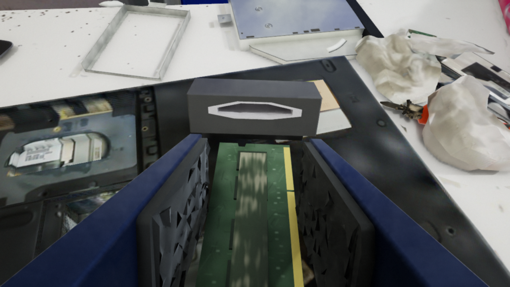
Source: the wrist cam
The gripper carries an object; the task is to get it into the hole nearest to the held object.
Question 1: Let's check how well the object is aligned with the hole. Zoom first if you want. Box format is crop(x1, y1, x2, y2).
crop(120, 7, 400, 287)
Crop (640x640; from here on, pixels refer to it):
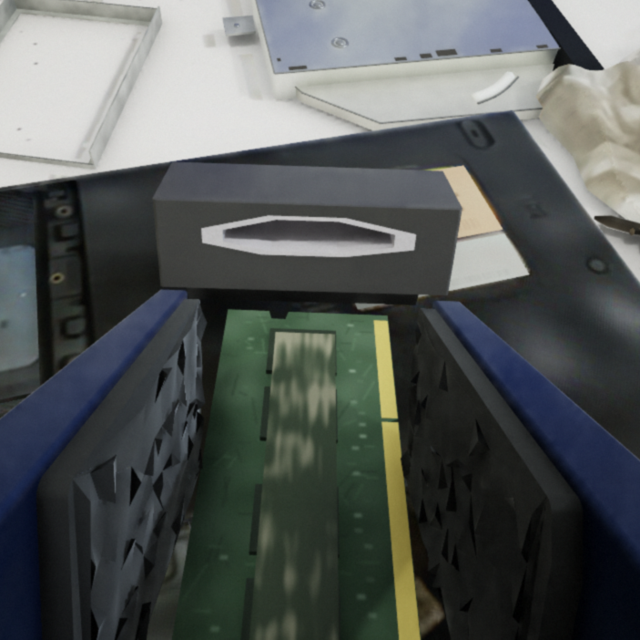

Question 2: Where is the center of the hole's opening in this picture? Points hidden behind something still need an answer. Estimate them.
(308, 236)

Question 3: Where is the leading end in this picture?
(307, 314)

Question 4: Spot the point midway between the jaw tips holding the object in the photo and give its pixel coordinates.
(306, 389)

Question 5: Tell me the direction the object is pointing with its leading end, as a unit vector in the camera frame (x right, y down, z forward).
[0.02, -0.66, 0.75]

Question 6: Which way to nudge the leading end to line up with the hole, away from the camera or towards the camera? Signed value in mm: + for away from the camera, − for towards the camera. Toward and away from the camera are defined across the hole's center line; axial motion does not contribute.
-9.6

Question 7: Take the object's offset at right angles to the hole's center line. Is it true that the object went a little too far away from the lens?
Yes

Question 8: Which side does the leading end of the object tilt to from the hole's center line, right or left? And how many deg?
1° right

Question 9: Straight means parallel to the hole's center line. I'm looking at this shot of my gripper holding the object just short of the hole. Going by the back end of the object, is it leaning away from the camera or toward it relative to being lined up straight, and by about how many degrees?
Away from the camera, 10°

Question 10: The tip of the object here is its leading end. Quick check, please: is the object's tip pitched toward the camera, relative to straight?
Yes

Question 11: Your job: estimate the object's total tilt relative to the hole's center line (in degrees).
10
